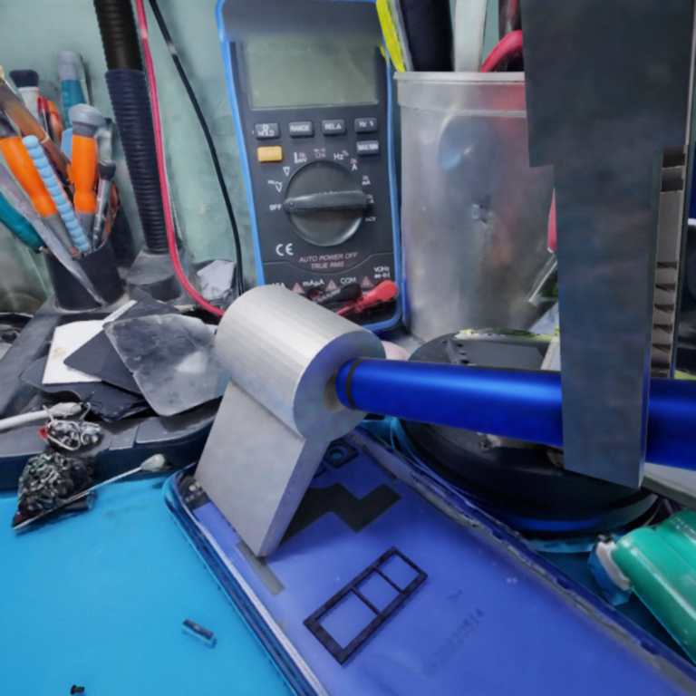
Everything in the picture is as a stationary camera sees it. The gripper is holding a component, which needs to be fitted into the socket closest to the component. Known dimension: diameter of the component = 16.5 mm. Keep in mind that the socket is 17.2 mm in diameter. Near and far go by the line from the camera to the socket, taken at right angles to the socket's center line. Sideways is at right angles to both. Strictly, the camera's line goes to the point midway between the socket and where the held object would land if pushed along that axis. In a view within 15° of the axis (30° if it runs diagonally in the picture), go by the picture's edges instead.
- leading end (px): x=350, y=382
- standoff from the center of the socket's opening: 2 mm
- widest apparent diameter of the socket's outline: 54 px
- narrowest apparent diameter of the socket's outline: 33 px
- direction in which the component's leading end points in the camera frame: [-0.71, -0.04, 0.70]
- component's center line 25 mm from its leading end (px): x=415, y=390
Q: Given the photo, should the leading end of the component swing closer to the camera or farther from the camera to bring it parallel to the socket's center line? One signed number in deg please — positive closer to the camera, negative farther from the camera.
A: 9.2
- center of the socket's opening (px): x=343, y=388
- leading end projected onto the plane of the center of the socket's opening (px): x=346, y=379
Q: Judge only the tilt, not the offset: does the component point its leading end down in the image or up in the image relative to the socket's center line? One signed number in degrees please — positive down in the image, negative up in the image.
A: 18.1
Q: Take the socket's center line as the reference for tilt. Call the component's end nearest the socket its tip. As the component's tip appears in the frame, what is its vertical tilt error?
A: Tip tilted down
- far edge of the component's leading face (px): x=366, y=391
